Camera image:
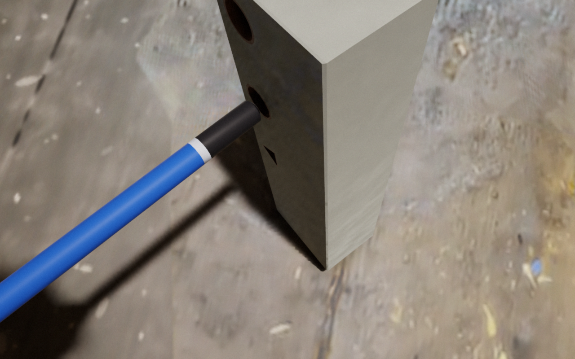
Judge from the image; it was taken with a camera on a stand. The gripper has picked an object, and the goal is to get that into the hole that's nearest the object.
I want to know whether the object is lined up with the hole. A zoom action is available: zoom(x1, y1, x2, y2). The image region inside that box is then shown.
zoom(160, 50, 320, 210)
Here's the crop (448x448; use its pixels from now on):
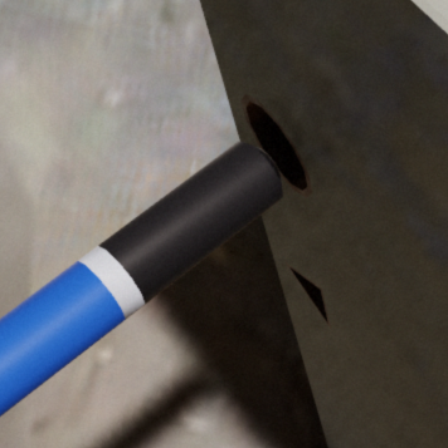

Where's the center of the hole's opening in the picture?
[276, 146]

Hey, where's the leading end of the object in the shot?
[269, 163]

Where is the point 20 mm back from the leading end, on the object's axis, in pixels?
[120, 276]

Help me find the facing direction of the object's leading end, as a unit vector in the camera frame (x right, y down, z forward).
[0.72, -0.62, 0.31]

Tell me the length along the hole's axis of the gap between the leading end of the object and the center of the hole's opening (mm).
2.8

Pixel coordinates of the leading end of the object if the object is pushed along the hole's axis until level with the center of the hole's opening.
[290, 149]

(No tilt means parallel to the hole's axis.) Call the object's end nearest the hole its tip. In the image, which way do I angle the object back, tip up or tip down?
Tip down

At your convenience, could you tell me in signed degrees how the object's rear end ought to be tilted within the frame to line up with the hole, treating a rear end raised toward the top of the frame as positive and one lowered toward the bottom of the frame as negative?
+3°

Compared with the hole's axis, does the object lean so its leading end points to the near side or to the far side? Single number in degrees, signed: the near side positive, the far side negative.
-7

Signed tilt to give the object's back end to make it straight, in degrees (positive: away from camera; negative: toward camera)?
+7°

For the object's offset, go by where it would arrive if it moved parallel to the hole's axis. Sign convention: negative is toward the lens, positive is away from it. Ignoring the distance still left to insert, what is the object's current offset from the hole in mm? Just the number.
-4.5

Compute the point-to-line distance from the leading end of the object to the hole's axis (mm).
4.6
